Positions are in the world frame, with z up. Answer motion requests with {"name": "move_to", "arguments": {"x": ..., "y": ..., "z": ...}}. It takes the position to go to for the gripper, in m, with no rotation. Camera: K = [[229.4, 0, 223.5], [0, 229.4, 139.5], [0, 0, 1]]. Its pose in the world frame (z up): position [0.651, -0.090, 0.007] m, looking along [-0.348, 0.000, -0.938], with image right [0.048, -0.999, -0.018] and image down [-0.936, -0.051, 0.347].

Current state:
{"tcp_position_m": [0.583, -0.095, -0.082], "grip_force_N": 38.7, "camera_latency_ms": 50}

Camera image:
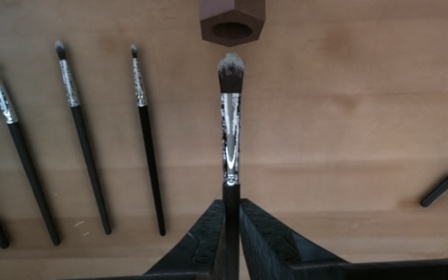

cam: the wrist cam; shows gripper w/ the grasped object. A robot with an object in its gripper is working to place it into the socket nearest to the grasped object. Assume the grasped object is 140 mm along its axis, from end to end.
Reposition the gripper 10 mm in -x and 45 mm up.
{"name": "move_to", "arguments": {"x": 0.573, "y": -0.095, "z": -0.037}}
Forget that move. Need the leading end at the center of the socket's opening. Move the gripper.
{"name": "move_to", "arguments": {"x": 0.591, "y": -0.095, "z": -0.085}}
